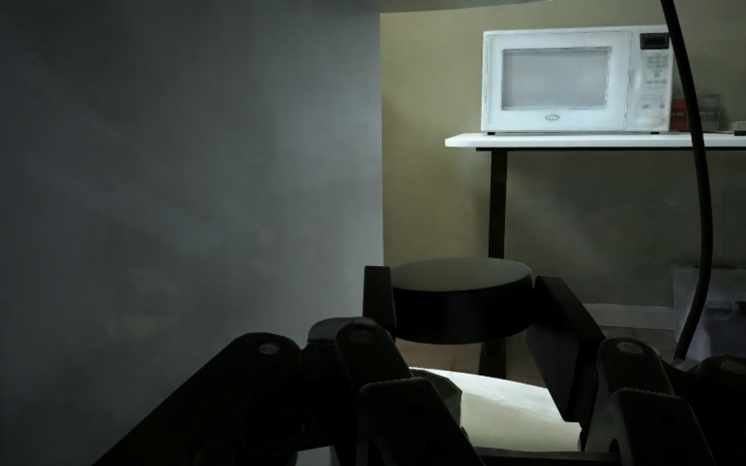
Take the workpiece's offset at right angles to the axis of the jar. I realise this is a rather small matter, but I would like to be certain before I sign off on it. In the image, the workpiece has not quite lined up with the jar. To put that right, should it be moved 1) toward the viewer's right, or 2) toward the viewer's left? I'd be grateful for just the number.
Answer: 2
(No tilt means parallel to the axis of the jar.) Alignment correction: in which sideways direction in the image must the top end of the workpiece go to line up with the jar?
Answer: Right
